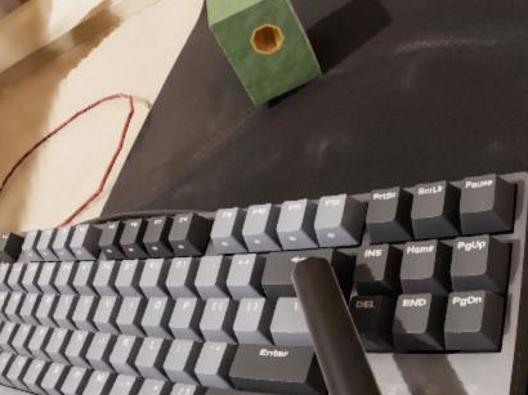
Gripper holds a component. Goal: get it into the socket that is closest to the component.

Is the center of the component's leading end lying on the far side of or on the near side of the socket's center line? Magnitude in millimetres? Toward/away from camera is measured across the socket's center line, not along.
Near side, 3.9 mm
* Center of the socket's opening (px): [267, 39]
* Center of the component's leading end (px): [310, 268]
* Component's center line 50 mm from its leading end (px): [351, 382]
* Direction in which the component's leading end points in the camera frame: [-0.28, -0.54, 0.79]
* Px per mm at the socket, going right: 1.7
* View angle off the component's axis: 47°
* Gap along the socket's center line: 185.6 mm
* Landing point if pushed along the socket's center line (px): [252, 36]
